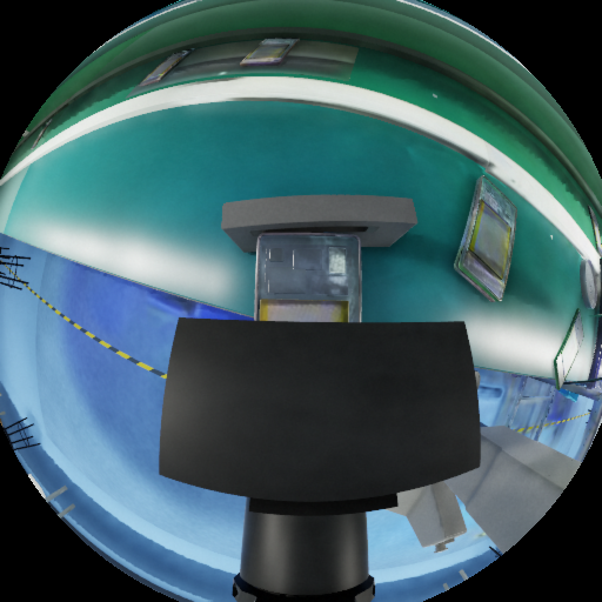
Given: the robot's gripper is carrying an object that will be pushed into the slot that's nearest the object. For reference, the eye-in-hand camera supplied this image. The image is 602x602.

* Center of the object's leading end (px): (309,233)
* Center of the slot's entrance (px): (315,229)
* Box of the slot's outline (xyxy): [261, 226, 369, 235]
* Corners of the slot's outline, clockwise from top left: (261,230), (369,226), (365,231), (263,235)
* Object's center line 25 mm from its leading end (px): (309,264)
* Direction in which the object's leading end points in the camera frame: [0.02, -1.00, 0.03]
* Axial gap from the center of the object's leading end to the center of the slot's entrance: 3 mm
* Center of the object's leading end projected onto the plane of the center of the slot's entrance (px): (309,230)
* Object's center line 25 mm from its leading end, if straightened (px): (311,264)
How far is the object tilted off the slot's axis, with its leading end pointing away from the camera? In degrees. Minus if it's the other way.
-2
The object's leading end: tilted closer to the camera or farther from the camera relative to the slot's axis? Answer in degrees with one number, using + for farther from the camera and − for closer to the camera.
-2
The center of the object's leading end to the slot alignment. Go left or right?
Right
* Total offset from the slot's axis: 5 mm
